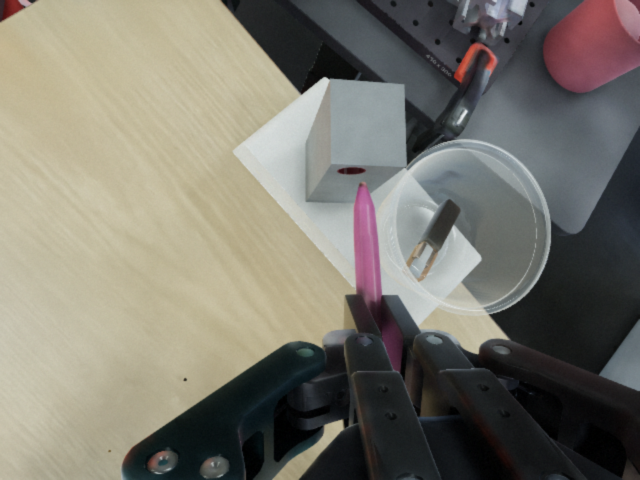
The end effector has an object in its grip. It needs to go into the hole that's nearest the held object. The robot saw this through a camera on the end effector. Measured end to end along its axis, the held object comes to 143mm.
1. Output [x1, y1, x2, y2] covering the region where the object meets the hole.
[280, 140, 400, 260]
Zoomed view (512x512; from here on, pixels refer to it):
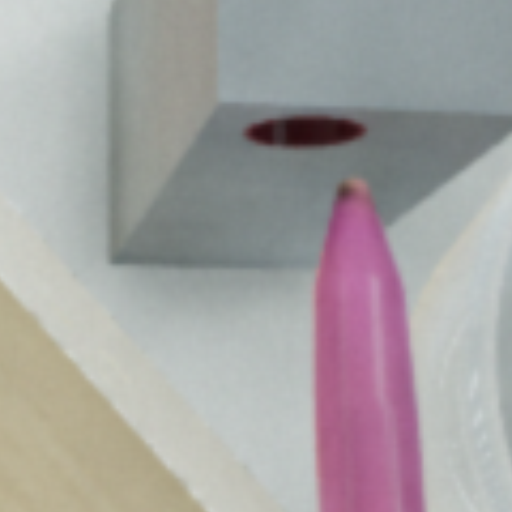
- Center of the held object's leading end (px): (352, 181)
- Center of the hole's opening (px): (305, 132)
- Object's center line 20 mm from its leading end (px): (361, 347)
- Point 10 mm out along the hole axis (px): (306, 220)
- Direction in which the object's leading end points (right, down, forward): [-0.01, -0.93, 0.36]
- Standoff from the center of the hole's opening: 5.7 mm
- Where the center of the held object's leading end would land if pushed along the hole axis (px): (351, 131)
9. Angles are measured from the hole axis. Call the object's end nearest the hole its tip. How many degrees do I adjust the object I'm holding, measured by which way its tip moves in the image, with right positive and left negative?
2°
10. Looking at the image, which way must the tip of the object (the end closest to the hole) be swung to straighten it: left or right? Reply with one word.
right
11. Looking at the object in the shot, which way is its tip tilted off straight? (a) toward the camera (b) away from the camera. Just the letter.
b
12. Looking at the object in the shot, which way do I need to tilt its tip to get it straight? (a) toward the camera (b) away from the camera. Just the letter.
a
